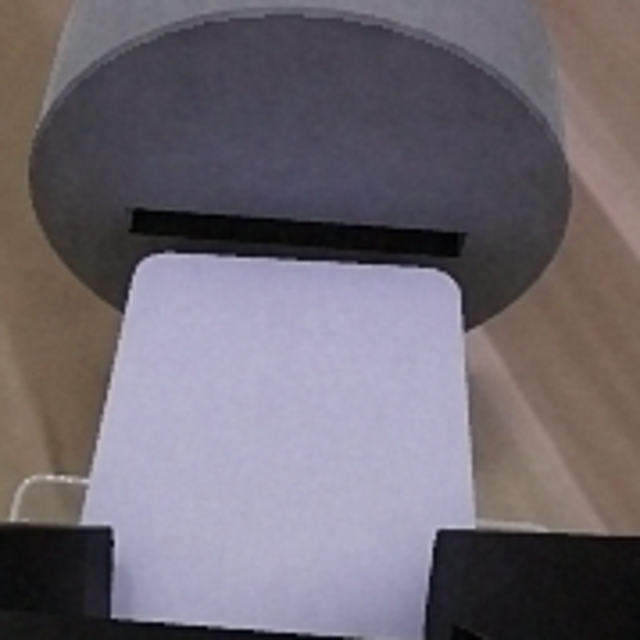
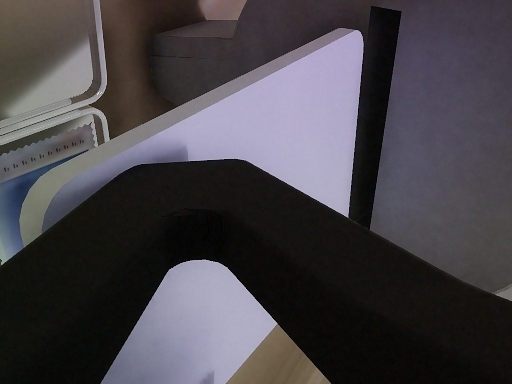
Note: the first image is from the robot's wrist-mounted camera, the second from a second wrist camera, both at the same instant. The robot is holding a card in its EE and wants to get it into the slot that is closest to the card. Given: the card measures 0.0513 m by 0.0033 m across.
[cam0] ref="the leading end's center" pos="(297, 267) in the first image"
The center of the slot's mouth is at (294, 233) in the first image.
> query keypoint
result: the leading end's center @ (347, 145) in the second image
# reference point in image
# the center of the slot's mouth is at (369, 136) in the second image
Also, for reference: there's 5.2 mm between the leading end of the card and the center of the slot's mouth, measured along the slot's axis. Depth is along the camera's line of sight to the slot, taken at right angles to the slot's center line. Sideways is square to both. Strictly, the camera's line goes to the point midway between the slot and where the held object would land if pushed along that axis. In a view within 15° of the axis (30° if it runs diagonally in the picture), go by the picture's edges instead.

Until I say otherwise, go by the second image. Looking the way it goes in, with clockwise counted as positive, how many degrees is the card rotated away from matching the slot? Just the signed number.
-2

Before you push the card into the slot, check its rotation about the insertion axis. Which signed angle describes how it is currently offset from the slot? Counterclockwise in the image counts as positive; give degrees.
+2°

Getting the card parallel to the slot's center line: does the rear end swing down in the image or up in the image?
up

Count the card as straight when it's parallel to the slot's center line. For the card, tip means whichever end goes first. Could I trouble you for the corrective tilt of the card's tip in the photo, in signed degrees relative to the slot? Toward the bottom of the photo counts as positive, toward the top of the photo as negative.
+5°

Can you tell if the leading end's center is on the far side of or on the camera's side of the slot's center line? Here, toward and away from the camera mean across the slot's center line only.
far side

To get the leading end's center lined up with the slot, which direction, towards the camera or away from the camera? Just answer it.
towards

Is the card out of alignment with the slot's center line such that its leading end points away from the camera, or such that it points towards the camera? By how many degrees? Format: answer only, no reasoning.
away, 5 degrees

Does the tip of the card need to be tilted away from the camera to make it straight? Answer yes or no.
no
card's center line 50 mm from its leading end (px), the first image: (276, 551)
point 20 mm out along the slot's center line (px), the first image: (287, 337)
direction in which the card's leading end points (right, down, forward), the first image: [0.08, -0.81, 0.58]
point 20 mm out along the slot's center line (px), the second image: (317, 170)
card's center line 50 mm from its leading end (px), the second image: (205, 267)
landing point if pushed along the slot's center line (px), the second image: (359, 137)
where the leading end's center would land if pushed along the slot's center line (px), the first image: (299, 242)
